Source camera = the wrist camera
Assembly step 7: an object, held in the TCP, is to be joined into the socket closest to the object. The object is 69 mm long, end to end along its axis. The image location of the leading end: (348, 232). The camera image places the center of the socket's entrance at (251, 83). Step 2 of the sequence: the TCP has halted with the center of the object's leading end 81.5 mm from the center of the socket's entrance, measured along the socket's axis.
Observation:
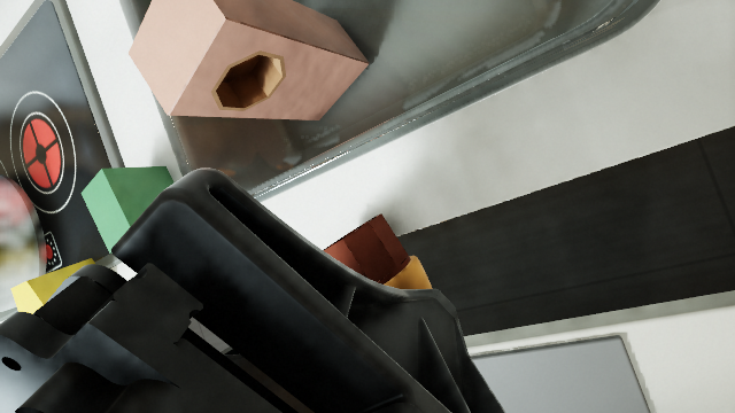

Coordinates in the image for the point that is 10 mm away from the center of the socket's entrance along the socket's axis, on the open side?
(262, 100)
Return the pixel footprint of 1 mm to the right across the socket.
2.2
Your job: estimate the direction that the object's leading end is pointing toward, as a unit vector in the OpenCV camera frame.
[-0.56, -0.83, 0.02]
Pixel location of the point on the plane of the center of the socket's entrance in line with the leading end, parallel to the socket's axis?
(247, 85)
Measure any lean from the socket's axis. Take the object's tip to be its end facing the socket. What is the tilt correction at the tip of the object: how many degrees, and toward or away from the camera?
8° away from the camera
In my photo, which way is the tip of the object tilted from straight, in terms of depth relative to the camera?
Toward the camera
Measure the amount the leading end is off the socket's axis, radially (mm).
1.8 mm
